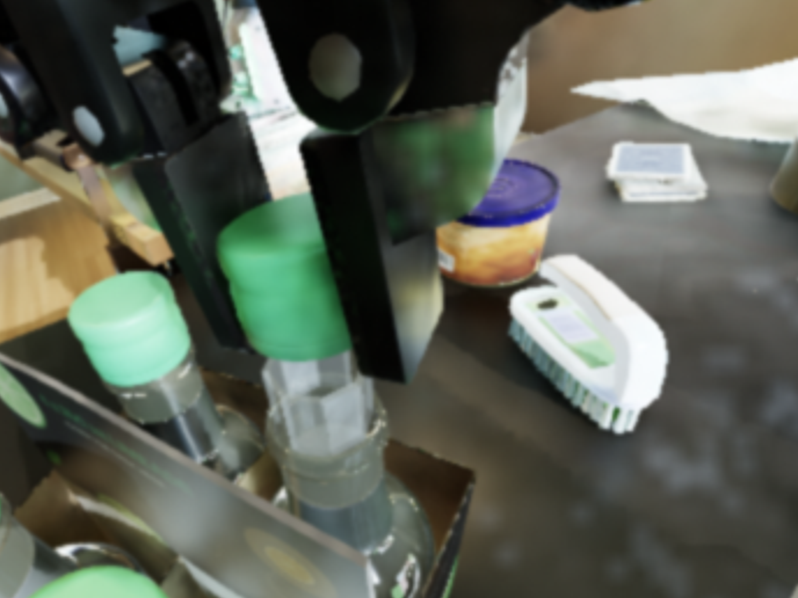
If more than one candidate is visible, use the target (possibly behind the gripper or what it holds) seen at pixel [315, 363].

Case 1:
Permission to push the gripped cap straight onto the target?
No. Swing the gripped cap's top 4 degrees right and 4 degrees toward the camera, pivoting on its leading end. Move the gripped cap 2.4 mm toward the camera. Then slide it straight on.
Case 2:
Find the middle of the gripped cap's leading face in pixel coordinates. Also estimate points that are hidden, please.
(315,317)
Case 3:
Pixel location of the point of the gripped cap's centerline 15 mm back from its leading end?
(296,239)
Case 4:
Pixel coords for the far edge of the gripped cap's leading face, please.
(310,283)
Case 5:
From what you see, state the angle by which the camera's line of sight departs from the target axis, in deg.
48 degrees
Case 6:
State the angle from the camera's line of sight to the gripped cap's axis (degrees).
58 degrees
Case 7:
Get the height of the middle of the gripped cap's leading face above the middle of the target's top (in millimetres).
8.8 mm
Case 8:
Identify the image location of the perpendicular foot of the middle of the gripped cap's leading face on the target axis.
(309,326)
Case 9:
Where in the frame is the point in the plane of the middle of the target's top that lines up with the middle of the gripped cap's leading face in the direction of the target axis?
(321,354)
